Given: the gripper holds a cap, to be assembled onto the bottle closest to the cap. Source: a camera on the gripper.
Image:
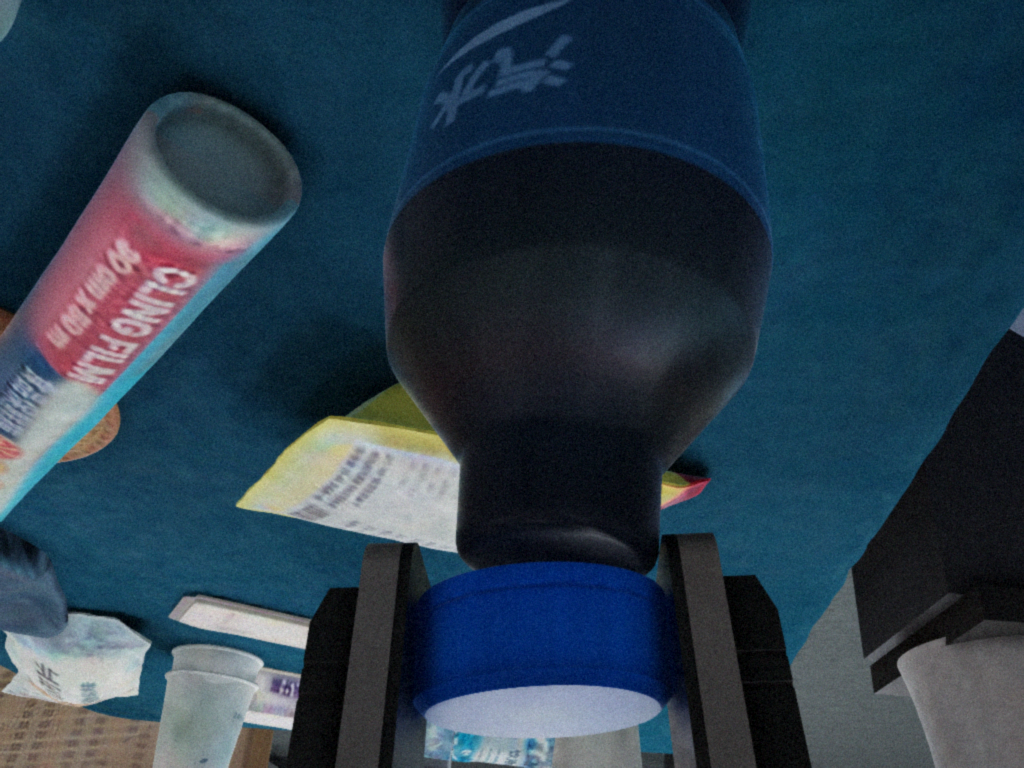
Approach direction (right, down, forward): [0.07, -0.84, 0.53]
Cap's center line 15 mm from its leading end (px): (545, 715)
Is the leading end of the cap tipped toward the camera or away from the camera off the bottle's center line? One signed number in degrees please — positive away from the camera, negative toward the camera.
0.7
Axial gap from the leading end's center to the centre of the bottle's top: 0.37 cm
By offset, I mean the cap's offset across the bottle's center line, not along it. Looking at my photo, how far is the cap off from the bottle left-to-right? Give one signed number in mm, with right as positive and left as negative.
-1.8 mm
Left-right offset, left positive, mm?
1.8 mm
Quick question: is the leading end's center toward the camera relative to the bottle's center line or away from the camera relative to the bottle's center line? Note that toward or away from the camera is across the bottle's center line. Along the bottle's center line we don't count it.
Away
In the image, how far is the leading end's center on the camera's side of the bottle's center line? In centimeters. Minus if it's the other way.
-0.61
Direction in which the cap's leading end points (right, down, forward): [-0.02, -0.84, 0.55]
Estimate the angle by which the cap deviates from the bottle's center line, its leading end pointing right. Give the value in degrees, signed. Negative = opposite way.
-5.3
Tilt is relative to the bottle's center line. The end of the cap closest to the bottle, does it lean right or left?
It leans left.
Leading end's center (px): (541, 604)
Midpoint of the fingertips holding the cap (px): (541, 607)
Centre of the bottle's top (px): (556, 563)
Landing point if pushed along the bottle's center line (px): (542, 578)
